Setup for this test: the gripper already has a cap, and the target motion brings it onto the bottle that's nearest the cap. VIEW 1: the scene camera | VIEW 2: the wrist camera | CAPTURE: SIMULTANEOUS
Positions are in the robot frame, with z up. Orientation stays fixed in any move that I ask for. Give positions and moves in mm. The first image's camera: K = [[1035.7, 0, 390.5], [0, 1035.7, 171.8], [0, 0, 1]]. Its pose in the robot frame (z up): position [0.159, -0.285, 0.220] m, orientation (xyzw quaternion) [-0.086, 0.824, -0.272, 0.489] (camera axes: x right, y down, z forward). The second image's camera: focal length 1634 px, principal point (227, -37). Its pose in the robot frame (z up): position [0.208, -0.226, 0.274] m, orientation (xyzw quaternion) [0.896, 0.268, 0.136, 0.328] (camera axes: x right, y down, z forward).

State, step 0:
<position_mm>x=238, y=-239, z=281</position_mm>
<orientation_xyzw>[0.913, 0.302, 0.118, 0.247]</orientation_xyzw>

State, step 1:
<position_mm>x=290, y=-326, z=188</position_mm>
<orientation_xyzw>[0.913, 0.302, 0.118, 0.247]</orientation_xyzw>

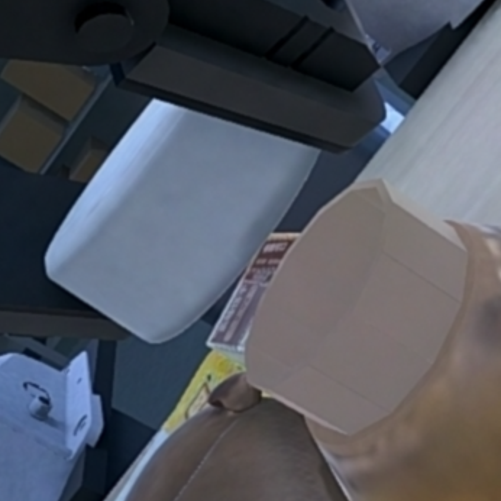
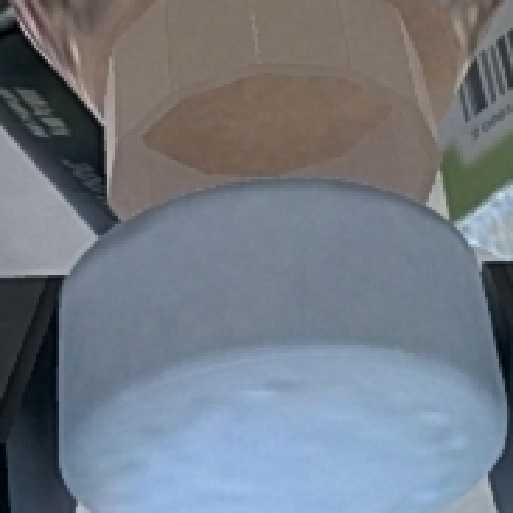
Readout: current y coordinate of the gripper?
-326

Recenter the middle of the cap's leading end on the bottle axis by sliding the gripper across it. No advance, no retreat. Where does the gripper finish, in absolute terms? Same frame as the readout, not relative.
x=291, y=-325, z=188

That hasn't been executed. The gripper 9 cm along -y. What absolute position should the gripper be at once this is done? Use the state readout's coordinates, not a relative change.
x=290, y=-416, z=188
